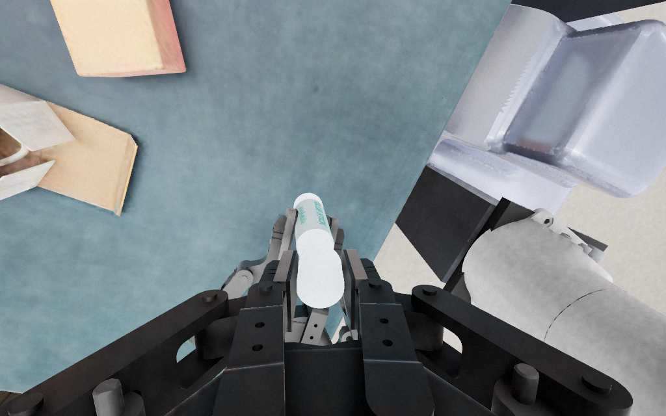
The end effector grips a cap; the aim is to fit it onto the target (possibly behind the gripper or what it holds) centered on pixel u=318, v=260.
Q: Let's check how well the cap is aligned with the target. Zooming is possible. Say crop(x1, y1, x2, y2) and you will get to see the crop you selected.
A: crop(280, 220, 380, 320)
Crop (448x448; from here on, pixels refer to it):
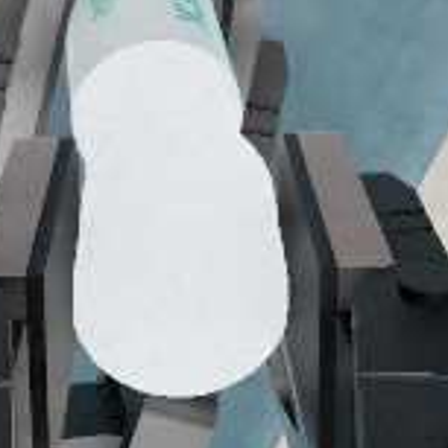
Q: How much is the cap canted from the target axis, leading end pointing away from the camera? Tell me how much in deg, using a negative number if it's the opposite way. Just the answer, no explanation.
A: 6
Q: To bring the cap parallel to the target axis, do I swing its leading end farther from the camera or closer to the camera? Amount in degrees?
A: closer, 6 degrees
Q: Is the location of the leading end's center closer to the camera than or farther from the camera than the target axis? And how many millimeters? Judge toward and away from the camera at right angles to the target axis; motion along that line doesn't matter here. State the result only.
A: farther, 1.9 mm
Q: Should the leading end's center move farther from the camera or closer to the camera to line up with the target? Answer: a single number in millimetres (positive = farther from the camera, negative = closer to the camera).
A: -1.9
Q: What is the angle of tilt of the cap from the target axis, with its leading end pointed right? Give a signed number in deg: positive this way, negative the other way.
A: 4
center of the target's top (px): (169, 182)
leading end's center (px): (178, 203)
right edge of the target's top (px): (250, 166)
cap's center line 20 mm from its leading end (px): (180, 286)
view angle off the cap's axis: 27 degrees
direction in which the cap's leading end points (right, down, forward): [-0.05, -0.28, 0.96]
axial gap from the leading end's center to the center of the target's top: 1.9 mm
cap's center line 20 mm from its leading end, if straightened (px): (197, 301)
